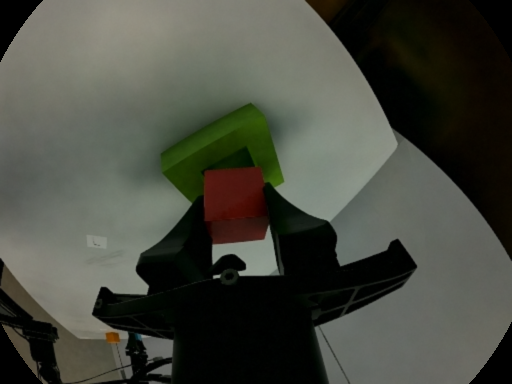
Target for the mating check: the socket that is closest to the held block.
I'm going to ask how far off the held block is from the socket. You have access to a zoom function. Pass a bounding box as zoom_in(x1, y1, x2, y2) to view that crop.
zoom_in(150, 110, 300, 260)
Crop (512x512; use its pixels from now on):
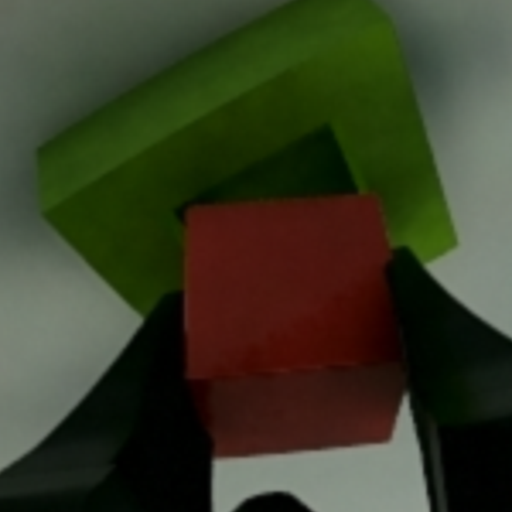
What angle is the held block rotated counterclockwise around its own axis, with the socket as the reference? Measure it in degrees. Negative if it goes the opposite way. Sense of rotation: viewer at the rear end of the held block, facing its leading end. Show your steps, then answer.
Across its leading end, its midline runs from [196, 263] to [370, 250]
Matched to the socket, that would run from [205, 280] to [367, 231]
So it's rolled about 20° clockwise
=> -20
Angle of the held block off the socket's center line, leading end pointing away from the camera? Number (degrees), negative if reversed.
-3
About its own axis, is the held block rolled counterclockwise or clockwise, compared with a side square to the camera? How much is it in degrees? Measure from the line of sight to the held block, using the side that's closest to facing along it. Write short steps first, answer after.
Across its leading end, its midline runs from [196, 263] to [370, 250]
Square to the camera, that would run from [197, 266] to [370, 248]
So it's rolled about 2° clockwise
=> 2 deg clockwise
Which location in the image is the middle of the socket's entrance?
[283, 229]
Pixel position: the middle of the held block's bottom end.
[283, 256]
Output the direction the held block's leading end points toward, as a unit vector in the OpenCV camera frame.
[-0.15, -0.81, 0.57]
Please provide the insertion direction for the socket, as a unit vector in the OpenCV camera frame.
[-0.40, -0.69, 0.61]
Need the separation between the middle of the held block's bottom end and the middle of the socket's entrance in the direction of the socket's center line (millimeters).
9.7
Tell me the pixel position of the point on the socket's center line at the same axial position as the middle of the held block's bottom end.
[297, 256]
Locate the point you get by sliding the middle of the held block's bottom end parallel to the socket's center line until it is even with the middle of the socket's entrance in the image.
[270, 230]
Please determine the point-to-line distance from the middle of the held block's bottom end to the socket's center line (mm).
3.4
